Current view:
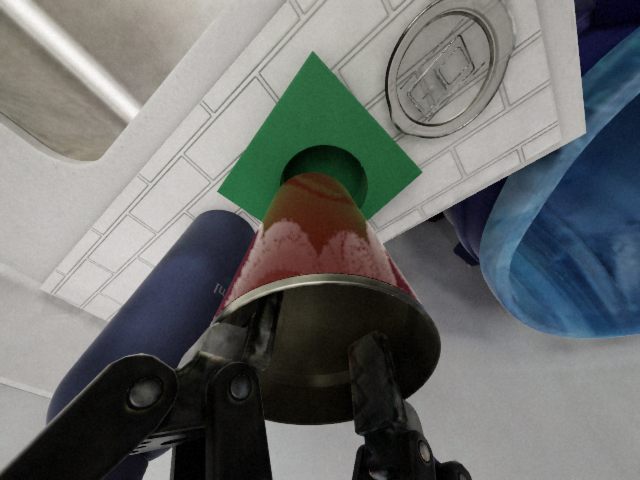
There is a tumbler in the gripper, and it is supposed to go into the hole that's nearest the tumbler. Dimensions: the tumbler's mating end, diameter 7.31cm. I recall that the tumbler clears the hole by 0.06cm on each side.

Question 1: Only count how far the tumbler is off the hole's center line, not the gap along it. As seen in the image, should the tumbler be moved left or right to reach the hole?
Right
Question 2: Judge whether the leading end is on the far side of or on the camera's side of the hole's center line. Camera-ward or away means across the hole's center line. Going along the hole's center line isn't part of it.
Far side
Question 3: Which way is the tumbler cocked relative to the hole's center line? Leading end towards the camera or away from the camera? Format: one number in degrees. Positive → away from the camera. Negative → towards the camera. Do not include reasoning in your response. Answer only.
4
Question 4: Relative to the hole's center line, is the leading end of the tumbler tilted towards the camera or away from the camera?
Away
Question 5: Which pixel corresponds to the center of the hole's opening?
(323, 190)
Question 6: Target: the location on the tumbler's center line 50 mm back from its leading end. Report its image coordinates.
(314, 241)
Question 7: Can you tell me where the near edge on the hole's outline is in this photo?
(324, 144)
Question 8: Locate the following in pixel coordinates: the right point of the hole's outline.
(367, 190)
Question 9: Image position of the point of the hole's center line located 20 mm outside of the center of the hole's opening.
(324, 201)
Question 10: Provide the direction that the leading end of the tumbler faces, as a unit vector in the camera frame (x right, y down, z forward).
[-0.05, -0.52, 0.85]
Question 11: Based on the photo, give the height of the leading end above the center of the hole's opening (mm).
4.8 mm
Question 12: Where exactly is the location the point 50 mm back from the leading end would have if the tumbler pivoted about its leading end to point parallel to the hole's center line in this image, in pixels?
(311, 245)
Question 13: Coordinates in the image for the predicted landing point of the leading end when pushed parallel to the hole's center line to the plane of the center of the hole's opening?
(312, 208)
